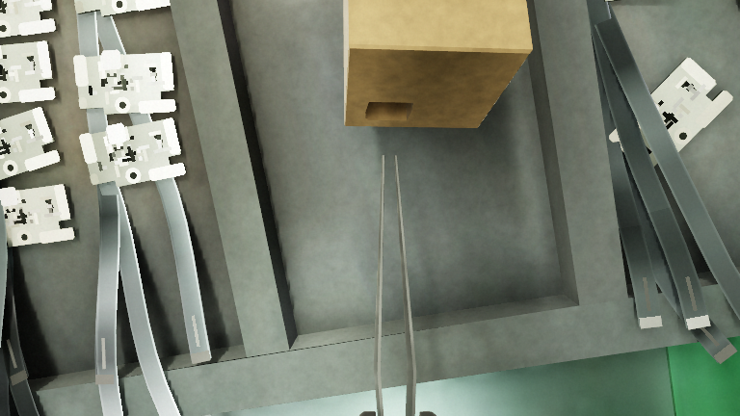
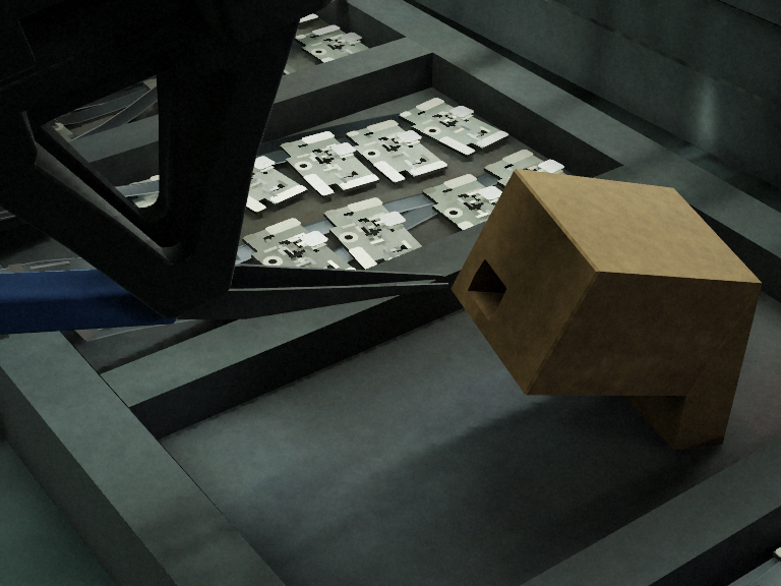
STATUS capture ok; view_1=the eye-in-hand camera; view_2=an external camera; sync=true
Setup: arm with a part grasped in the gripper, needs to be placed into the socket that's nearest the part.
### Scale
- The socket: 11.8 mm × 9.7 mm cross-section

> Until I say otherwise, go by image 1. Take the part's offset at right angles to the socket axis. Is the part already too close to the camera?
Yes
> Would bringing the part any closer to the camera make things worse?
Yes
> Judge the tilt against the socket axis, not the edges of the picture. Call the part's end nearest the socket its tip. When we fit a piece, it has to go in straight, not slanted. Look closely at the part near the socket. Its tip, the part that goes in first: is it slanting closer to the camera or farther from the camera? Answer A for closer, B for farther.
A
